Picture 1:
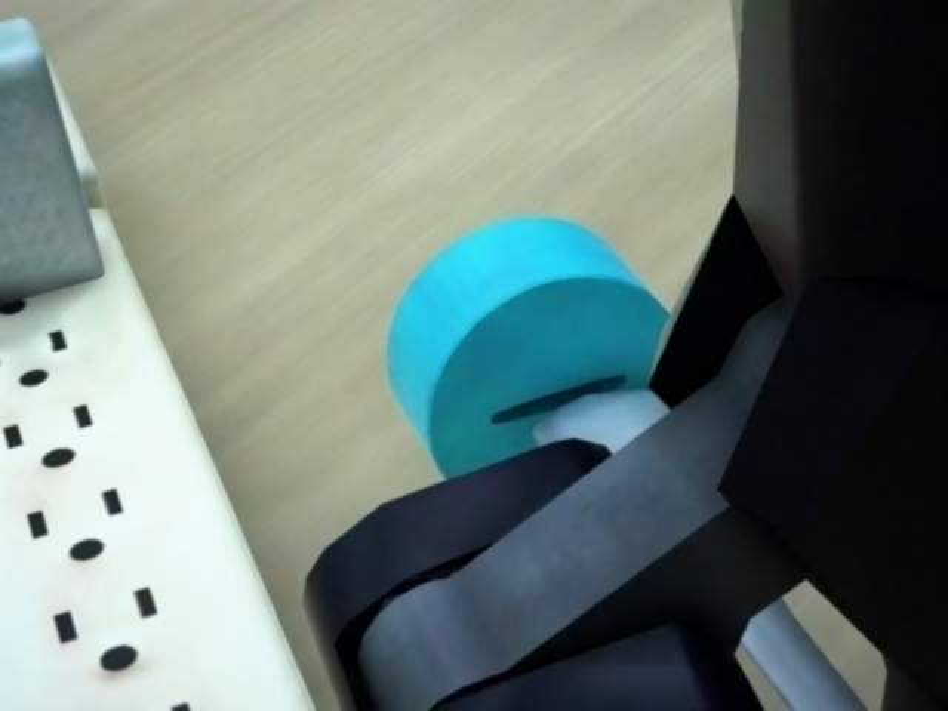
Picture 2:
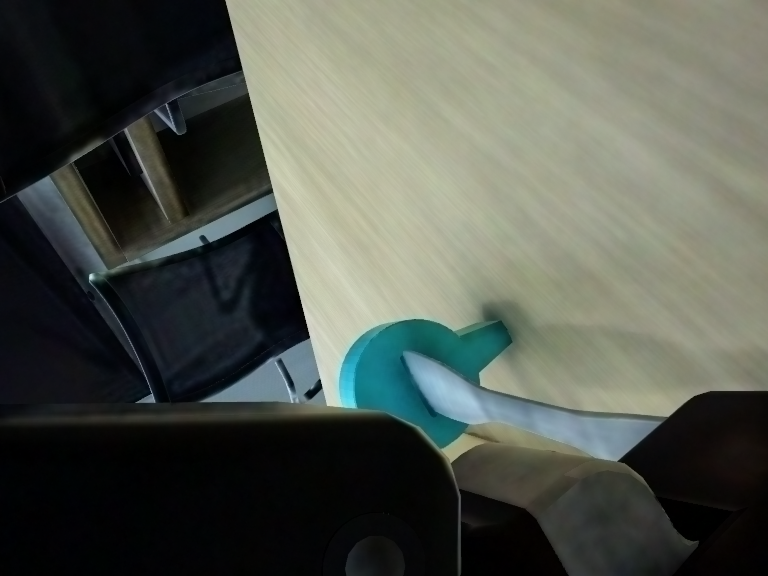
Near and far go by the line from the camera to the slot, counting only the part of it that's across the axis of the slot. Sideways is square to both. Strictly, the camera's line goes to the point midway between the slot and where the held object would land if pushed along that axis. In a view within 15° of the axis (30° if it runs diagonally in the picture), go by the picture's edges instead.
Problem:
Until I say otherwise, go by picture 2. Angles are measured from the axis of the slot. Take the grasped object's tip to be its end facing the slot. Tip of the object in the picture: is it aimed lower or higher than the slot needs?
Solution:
higher

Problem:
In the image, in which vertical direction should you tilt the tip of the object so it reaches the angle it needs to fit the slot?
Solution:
Down

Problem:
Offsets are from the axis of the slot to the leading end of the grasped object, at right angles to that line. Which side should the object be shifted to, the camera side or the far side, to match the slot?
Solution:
The far side, 3 mm.

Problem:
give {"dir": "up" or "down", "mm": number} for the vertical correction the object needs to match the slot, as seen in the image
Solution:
{"dir": "down", "mm": 3}

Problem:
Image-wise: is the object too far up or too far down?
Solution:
Too far up

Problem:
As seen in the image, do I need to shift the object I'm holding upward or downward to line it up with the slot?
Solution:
downward
